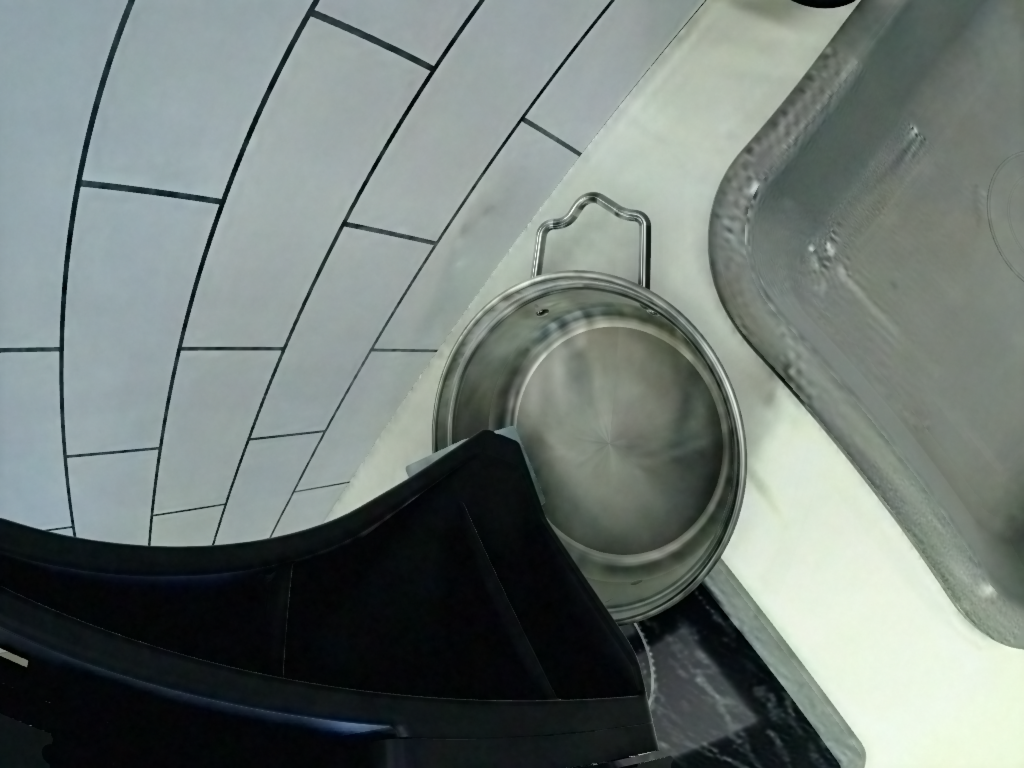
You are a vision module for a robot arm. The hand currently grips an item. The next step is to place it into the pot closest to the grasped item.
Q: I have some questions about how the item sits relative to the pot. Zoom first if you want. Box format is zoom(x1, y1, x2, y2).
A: zoom(360, 50, 970, 660)
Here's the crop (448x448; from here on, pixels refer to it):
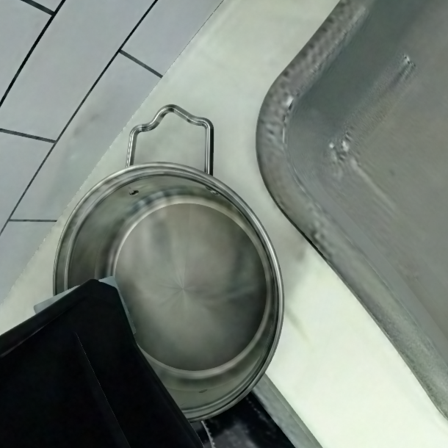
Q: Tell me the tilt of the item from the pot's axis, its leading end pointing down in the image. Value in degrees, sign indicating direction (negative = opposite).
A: -5
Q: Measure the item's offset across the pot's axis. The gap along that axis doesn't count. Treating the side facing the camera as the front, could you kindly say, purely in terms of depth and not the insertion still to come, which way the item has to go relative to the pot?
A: Toward the front
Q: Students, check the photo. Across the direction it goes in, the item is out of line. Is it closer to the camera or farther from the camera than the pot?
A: Farther
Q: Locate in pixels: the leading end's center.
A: [102, 312]
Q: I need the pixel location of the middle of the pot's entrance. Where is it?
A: [146, 299]
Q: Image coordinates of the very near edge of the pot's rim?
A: [270, 260]
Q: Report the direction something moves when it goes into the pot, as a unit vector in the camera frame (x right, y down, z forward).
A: [0.61, -0.04, 0.79]
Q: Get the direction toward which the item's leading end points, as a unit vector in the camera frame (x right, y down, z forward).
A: [0.56, -0.10, 0.82]
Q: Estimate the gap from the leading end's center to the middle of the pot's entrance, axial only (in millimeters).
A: 2.3
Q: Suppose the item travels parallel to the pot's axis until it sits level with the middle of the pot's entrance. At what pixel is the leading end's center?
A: [106, 311]
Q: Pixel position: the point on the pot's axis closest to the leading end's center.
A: [143, 300]
